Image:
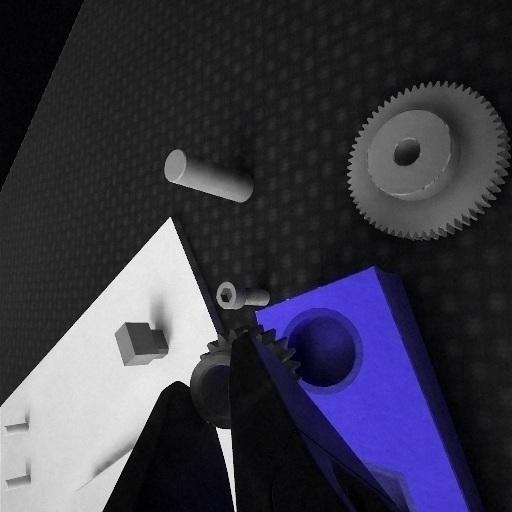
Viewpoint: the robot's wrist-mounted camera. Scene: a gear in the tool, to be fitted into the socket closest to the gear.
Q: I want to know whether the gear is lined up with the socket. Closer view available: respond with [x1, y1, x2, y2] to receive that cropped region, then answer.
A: [160, 200, 410, 450]
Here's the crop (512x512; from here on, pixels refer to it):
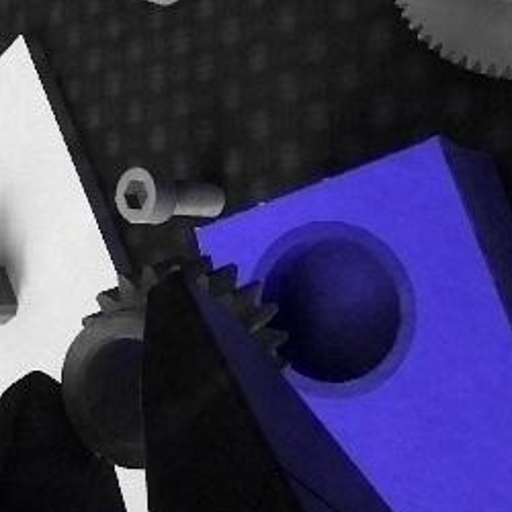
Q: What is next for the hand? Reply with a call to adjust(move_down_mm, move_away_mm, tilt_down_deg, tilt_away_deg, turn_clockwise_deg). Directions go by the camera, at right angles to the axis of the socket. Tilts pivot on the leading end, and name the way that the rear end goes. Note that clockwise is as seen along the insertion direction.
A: adjust(-1.5, -0.1, -7, 2, 0)
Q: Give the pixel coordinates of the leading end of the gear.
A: (198, 348)
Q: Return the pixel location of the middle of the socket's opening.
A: (328, 308)
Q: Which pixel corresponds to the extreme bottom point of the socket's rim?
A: (346, 382)
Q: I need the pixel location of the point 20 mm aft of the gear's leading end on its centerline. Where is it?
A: (130, 390)
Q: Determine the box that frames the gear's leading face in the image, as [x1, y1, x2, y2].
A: [113, 254, 289, 443]
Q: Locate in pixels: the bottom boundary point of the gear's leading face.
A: (222, 443)
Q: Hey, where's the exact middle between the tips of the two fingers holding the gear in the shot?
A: (126, 355)
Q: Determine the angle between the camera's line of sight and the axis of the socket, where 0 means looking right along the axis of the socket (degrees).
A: 16.4 degrees
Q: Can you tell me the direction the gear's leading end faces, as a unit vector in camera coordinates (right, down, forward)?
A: [0.34, 0.03, 0.94]
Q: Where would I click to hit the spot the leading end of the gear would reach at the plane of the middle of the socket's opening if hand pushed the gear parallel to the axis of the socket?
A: (330, 317)
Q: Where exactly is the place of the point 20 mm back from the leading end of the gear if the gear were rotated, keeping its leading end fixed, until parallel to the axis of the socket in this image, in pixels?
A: (118, 367)
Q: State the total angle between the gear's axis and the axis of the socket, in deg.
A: 7.2 degrees
